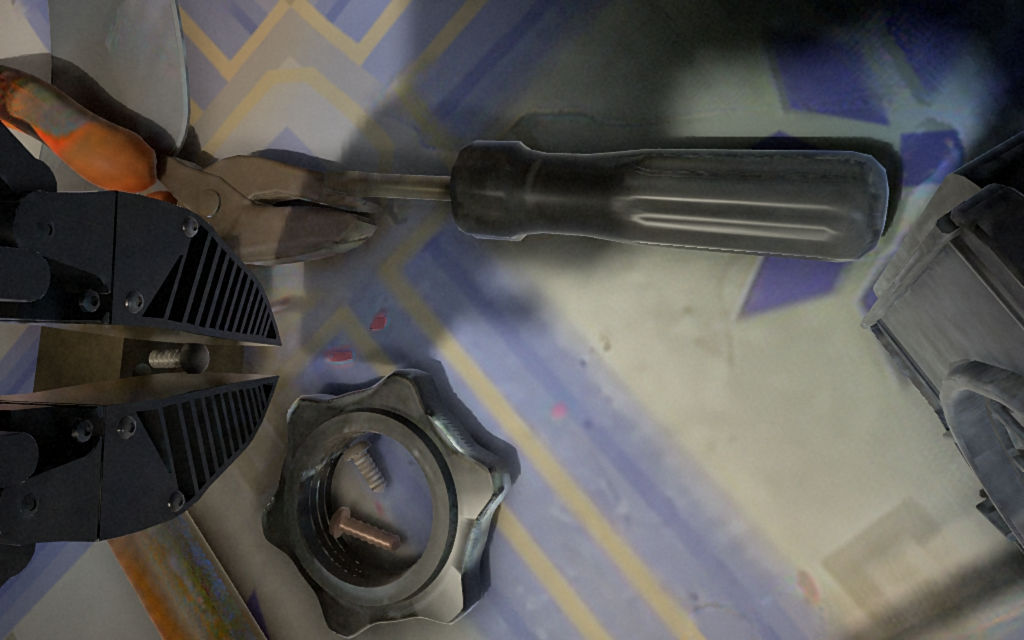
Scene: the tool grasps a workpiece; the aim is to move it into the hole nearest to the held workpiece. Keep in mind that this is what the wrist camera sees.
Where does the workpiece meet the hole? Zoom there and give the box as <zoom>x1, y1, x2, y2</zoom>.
<zoom>100, 310, 210, 420</zoom>
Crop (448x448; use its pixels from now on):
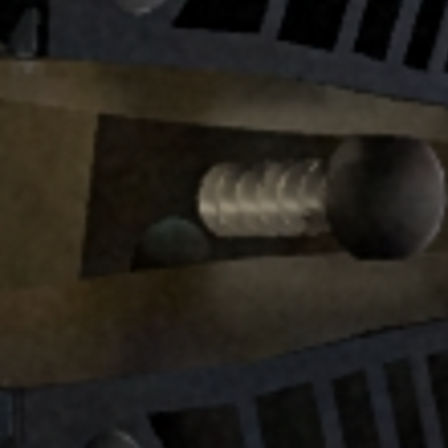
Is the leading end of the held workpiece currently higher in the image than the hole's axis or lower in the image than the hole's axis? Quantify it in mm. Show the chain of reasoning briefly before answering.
Leading end at (203, 200), hole at (172, 269)
Gap along the axis ≈ 2.4 mm
Pushed straight in, it lands at (174, 200)
Its miss has a component of 69.2 px up in the image
Scale that way ≈ 16.35 px/mm
Offset = 69.2 / 16.35 = 4.2 mm
Answer: Higher, 4.2 mm
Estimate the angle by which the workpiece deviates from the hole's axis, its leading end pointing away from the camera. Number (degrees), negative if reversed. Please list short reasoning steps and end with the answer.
Leading end at (203, 200)
10 mm back along its center line: (331, 196)
If it were straight, that would be at (330, 200)
The difference has a component of 0.9 px away from the camera
At about 12.87 px/mm, that's 0.9 / 12.87 = 0.1 mm
Its back end leans asin(0.1 / 10) = 1° that way, so its leading end points toward the camera
Answer: -1
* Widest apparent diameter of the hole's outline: 102 px
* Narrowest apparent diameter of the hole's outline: 83 px
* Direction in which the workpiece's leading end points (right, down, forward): [-0.94, 0.04, 0.35]
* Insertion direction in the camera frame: [-0.93, 0.02, 0.36]
